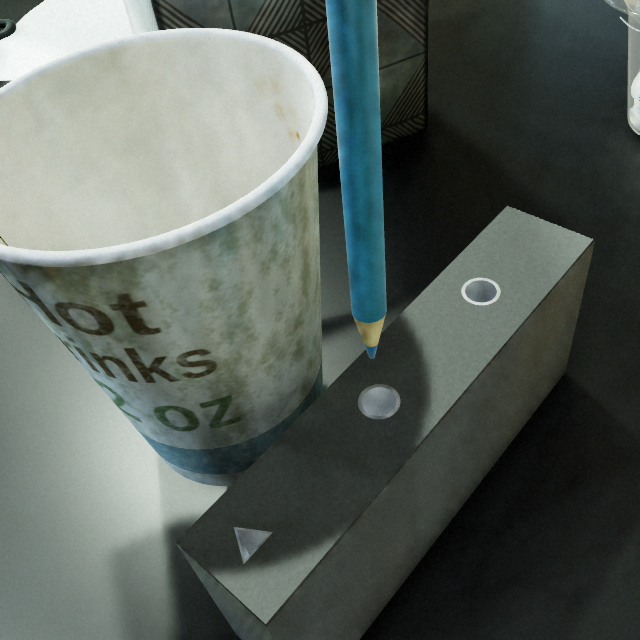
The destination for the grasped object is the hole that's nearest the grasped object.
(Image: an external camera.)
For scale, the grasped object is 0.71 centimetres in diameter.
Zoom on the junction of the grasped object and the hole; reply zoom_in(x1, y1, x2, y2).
zoom_in(290, 210, 490, 410)
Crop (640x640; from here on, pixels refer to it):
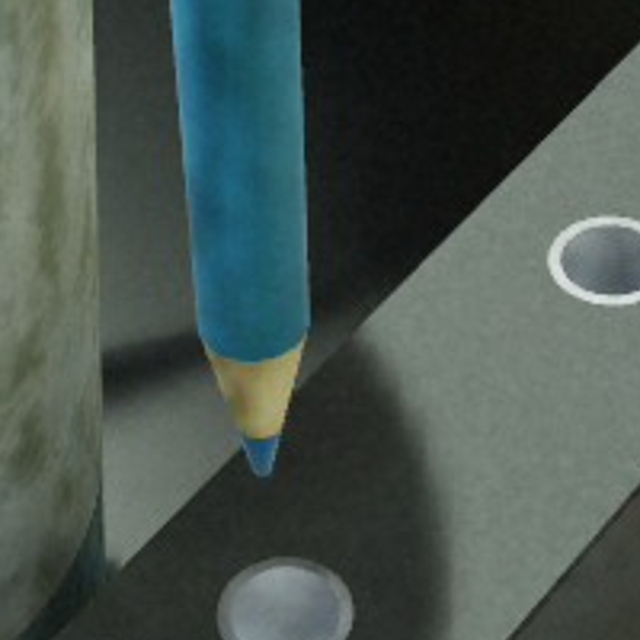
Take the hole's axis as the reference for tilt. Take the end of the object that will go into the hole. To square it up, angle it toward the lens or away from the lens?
Away from the lens
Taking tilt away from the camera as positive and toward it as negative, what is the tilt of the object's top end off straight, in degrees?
+2°
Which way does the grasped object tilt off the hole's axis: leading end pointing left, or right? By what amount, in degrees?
left, 2°
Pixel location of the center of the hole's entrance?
(284, 612)
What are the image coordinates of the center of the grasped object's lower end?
(262, 471)
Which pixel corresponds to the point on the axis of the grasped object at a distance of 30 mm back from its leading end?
(242, 135)
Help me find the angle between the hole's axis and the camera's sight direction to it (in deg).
35°
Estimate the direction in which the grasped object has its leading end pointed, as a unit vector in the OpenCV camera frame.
[0.09, 0.69, 0.72]
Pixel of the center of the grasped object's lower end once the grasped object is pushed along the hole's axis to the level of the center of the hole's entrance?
(277, 607)
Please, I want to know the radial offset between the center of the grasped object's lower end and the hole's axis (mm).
0.7 mm
